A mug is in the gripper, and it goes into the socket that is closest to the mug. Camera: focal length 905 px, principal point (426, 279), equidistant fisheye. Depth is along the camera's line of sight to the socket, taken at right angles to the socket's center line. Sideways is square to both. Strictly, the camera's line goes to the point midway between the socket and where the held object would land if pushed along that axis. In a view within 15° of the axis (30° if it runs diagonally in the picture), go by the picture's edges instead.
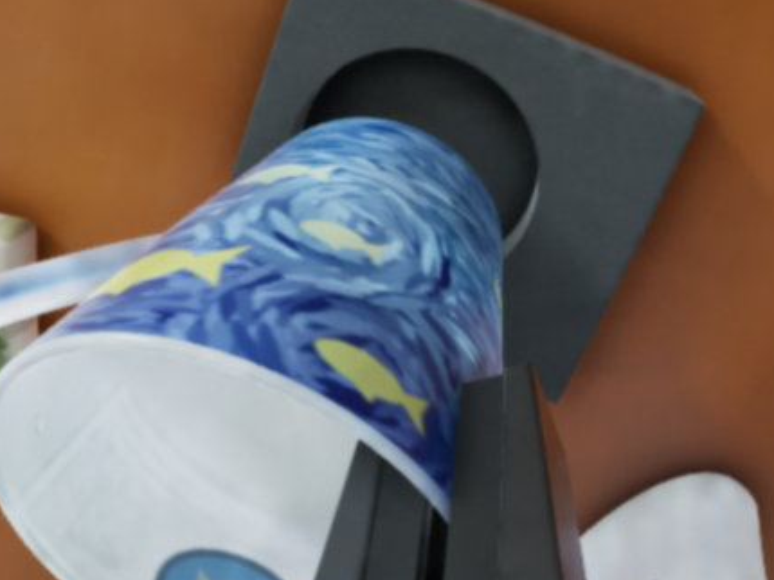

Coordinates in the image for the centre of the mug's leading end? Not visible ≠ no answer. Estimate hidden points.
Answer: (379, 226)
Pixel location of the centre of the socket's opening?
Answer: (410, 175)
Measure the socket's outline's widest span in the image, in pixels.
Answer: 255
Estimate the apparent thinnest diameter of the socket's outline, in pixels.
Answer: 242
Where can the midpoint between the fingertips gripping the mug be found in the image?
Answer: (469, 440)
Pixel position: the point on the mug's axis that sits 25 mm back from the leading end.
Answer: (351, 281)
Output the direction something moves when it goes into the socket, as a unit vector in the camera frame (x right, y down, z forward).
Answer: [0.12, -0.38, 0.92]
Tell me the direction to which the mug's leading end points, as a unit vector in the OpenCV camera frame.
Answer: [0.23, -0.57, 0.79]
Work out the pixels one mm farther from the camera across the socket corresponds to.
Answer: 3.5
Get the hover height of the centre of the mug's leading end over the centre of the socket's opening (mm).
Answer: 18.7
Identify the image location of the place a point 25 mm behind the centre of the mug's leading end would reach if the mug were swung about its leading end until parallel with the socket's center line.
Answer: (362, 261)
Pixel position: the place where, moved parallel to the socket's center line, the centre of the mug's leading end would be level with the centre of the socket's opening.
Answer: (390, 205)
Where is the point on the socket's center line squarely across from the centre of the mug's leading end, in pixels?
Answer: (400, 195)
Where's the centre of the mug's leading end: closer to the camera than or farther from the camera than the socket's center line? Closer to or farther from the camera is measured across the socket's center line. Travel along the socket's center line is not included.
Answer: Farther
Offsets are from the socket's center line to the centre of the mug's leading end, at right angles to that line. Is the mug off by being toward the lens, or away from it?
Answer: Away from the lens, 10.3 mm.
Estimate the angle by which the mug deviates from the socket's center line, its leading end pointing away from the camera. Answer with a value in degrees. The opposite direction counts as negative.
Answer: -14.5
